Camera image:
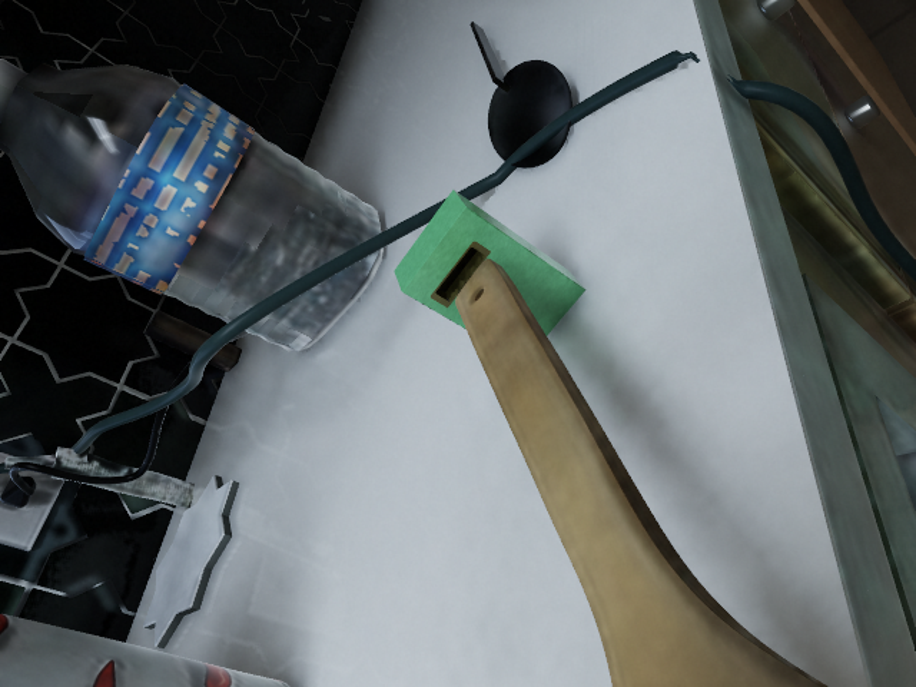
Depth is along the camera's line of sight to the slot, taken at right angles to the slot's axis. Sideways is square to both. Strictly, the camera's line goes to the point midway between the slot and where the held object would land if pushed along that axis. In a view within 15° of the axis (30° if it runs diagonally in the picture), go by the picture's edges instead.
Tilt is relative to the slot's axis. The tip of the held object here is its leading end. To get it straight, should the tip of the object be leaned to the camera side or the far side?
Lean it 7.5° to the camera side.

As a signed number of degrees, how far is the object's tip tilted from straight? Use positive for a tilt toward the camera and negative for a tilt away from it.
-7.5°

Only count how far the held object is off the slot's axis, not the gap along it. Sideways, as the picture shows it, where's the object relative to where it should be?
Too far right

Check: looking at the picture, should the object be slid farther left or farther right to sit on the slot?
Farther left

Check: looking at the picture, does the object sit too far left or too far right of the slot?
Too far right
